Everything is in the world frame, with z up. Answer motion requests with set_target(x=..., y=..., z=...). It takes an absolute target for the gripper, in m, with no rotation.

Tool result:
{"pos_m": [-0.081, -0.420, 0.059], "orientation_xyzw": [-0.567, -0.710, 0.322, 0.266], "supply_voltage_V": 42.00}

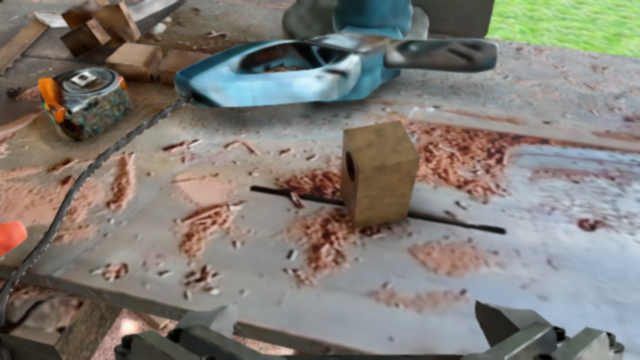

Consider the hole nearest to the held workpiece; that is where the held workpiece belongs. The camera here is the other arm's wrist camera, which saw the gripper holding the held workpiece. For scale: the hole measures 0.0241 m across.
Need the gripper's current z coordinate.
0.059 m

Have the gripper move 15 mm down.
set_target(x=-0.081, y=-0.420, z=0.044)
